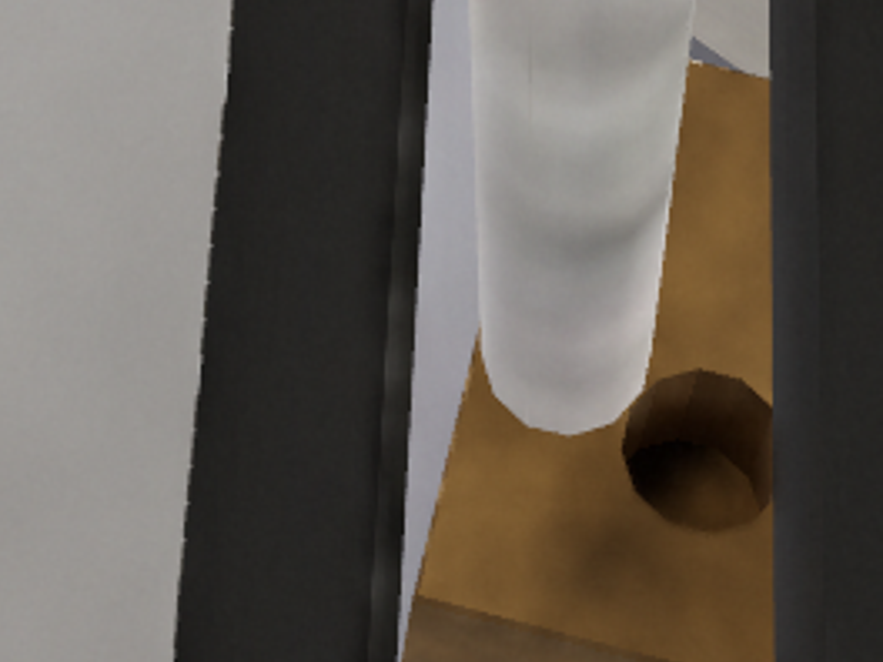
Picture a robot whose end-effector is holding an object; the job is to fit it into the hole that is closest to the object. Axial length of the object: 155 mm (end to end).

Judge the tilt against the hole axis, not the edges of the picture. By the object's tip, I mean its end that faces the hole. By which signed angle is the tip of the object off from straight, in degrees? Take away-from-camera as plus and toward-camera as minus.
+9°

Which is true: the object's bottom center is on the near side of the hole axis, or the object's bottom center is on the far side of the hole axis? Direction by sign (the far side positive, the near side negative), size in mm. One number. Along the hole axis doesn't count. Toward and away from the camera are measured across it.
-4

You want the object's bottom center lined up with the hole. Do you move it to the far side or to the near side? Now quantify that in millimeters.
Far side, 4 mm

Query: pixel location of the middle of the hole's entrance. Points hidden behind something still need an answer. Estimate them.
[705, 449]

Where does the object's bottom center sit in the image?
[566, 357]

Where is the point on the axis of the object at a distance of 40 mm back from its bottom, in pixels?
[578, 86]

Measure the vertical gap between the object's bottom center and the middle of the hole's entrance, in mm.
16 mm

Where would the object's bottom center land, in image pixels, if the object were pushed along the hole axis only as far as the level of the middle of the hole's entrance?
[536, 481]

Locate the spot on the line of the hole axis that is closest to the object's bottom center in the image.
[747, 324]
